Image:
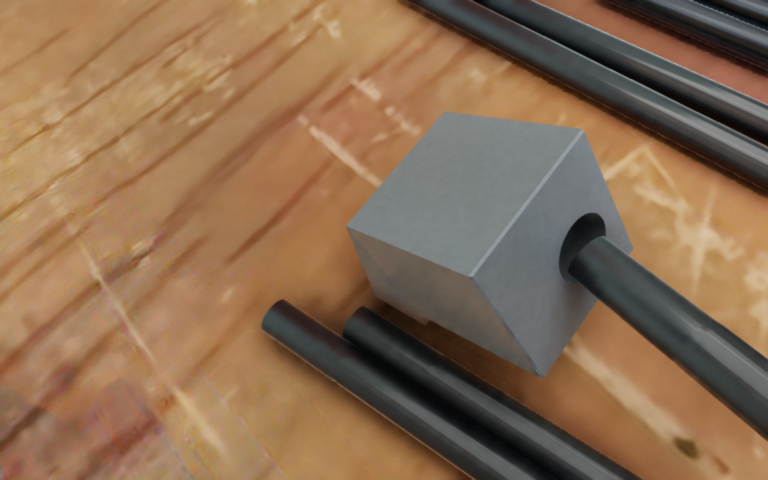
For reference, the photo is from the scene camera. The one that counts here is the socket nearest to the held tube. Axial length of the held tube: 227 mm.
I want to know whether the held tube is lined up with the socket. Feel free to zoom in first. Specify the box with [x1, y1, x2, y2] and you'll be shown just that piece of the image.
[528, 140, 768, 380]
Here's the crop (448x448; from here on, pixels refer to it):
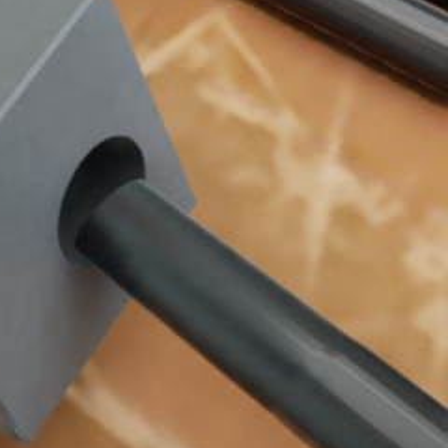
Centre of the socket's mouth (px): (102, 202)
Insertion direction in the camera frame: [-0.60, -0.25, 0.76]
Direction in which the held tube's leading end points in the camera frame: [-0.57, -0.59, 0.57]
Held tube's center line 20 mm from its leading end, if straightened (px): (270, 266)
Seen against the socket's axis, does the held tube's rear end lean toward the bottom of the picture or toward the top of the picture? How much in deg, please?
20° down
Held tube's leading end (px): (109, 216)
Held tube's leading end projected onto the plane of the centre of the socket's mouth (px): (94, 211)
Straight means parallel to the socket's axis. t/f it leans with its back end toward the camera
false
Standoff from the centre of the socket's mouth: 2.2 mm
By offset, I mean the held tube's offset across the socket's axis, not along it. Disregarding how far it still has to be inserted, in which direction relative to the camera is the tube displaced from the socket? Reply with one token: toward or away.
toward
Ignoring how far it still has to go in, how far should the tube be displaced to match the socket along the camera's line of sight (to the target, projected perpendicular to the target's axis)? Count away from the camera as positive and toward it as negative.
+1.1 mm
